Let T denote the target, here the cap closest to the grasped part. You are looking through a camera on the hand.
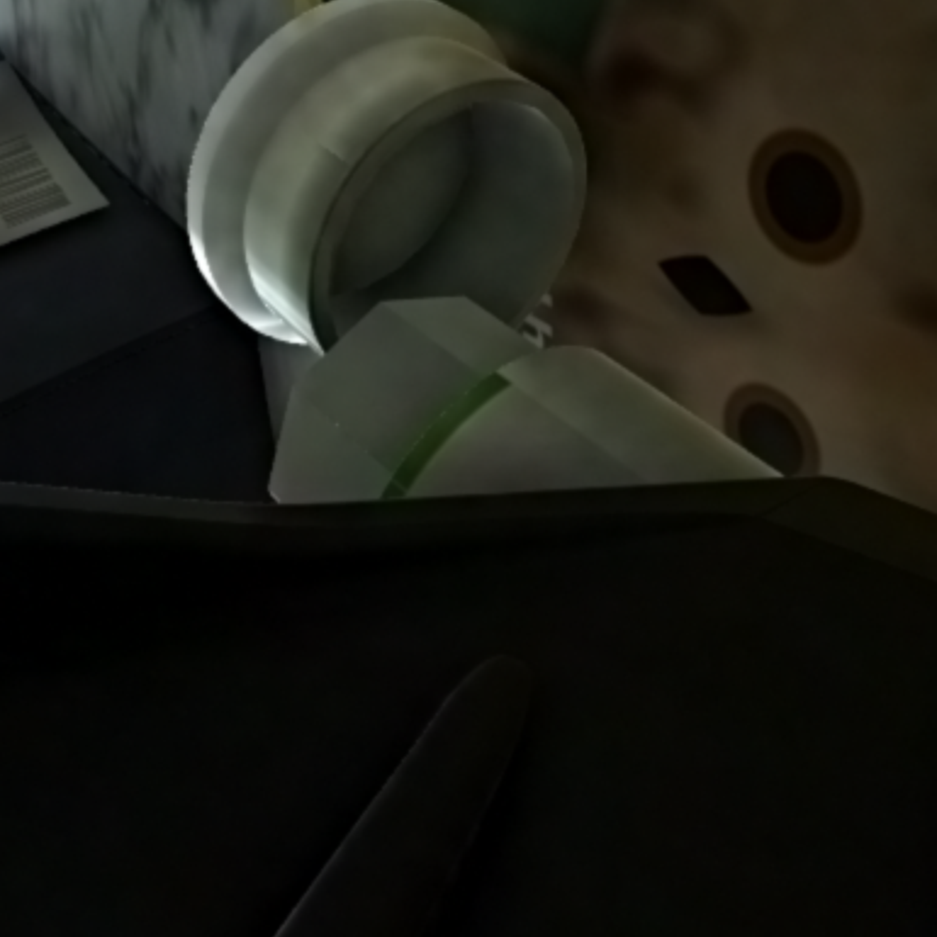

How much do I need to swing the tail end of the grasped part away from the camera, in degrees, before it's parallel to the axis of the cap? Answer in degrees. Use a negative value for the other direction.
-2

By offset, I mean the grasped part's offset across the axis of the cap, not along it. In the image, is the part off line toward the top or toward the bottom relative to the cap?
Toward the bottom

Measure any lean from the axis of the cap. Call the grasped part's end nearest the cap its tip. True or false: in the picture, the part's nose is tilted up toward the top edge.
False

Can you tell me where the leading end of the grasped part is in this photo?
[385, 419]

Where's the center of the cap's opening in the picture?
[458, 242]

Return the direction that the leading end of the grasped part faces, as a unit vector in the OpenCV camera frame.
[-0.77, -0.55, 0.33]

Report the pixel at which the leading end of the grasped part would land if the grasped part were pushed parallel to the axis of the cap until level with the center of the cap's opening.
[362, 397]

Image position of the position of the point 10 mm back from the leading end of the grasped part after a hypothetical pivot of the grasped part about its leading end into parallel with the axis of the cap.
[459, 486]
